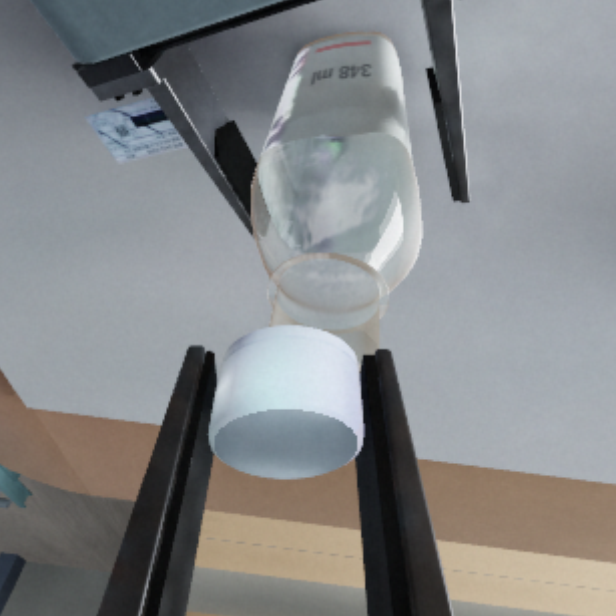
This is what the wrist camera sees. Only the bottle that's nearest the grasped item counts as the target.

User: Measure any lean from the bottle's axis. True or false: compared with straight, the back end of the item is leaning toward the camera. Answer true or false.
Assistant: true
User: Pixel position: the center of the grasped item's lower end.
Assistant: [290, 368]
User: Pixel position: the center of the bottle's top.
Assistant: [322, 353]
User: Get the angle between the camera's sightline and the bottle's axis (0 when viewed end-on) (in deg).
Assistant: 59
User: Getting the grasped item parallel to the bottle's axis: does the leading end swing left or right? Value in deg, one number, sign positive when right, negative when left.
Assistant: 6
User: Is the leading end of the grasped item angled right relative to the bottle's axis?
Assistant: no
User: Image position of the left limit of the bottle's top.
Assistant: [265, 346]
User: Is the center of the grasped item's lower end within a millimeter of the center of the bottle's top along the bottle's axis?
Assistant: no
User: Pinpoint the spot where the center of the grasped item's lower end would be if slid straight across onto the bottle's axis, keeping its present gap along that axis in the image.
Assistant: [320, 372]
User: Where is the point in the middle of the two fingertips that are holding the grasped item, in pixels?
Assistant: [289, 384]
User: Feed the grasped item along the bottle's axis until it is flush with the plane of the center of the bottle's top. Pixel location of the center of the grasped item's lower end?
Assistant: [293, 350]
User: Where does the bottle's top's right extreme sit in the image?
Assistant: [379, 360]
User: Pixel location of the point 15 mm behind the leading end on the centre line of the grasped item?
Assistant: [287, 423]
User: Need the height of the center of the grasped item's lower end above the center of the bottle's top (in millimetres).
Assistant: 5.7
